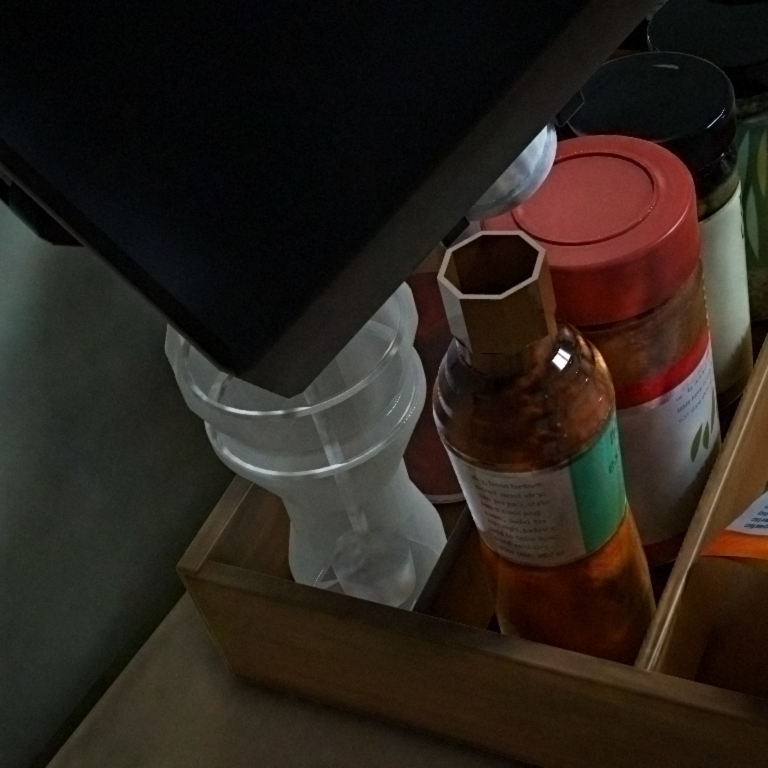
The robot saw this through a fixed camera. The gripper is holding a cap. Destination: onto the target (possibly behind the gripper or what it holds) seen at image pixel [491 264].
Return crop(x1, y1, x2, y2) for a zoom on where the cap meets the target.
crop(320, 10, 660, 350)
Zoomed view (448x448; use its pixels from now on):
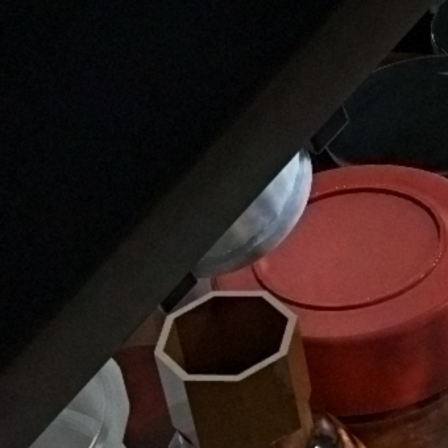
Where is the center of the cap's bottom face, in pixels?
(221, 196)
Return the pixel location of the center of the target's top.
(225, 334)
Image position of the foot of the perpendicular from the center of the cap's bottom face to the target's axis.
(192, 188)
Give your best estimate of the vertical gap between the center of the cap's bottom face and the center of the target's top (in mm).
30.0
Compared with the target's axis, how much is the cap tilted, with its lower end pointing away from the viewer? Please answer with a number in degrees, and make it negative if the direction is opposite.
16
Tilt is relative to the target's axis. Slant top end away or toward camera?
away
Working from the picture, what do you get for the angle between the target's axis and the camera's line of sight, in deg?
51
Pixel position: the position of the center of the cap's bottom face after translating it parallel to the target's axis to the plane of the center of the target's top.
(252, 343)
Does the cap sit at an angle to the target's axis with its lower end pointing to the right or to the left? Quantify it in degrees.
14° right
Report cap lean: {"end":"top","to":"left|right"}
{"end":"top","to":"left"}
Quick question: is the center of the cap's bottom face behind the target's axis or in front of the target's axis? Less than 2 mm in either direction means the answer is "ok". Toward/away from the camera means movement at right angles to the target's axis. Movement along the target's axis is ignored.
In front
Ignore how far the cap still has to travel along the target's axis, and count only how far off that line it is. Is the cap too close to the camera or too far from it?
Too close
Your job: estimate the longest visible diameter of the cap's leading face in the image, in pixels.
194
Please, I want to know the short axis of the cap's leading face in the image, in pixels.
146
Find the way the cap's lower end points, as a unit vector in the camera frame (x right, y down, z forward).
[0.42, 0.42, 0.80]
